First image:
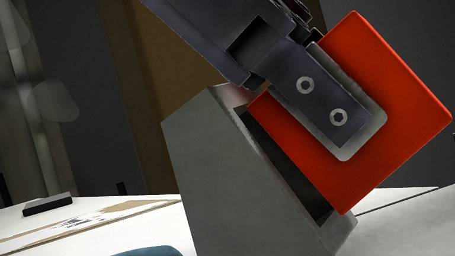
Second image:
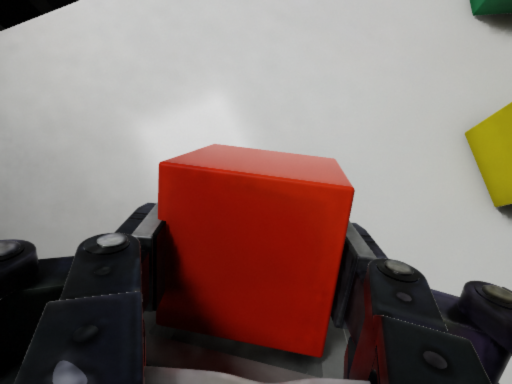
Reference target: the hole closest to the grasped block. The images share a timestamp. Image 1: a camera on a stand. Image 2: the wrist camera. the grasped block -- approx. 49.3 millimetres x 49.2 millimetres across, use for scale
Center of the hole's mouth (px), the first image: (289, 158)
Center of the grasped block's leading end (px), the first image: (302, 157)
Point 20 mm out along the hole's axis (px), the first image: (333, 126)
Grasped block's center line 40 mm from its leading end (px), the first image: (386, 82)
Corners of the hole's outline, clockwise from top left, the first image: (232, 108), (262, 98), (339, 203), (319, 228)
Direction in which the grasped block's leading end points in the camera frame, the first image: [-0.73, 0.66, 0.17]
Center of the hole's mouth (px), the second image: (247, 308)
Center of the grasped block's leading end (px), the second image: (250, 294)
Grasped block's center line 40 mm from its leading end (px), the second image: (262, 187)
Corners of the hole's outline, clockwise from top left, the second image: (201, 265), (313, 291), (323, 378), (147, 333)
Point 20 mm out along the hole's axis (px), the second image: (257, 255)
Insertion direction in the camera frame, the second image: [-0.18, 0.97, 0.18]
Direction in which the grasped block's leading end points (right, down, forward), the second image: [-0.10, 0.96, 0.26]
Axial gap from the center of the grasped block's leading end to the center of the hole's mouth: 4.3 mm
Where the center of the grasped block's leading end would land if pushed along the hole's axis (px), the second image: (248, 304)
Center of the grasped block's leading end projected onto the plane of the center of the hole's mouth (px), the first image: (292, 163)
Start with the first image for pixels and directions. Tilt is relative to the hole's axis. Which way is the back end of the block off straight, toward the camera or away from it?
Away from the camera, by 4°.
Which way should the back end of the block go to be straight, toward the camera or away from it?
Toward the camera, by 4°.
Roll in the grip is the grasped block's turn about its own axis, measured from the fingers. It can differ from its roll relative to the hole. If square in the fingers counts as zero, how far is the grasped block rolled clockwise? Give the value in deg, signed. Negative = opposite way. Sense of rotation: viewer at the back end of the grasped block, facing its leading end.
+10
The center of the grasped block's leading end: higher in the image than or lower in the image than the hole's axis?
Lower
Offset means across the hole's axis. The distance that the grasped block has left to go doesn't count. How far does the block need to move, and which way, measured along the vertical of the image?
2.2 mm toward the top
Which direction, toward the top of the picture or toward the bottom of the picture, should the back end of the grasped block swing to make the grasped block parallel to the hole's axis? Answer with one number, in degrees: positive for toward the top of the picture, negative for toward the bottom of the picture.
-5
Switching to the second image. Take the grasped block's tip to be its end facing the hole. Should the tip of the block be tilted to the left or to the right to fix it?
The tip should be tilted to the left.
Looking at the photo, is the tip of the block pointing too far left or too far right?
It's pointing too far right.
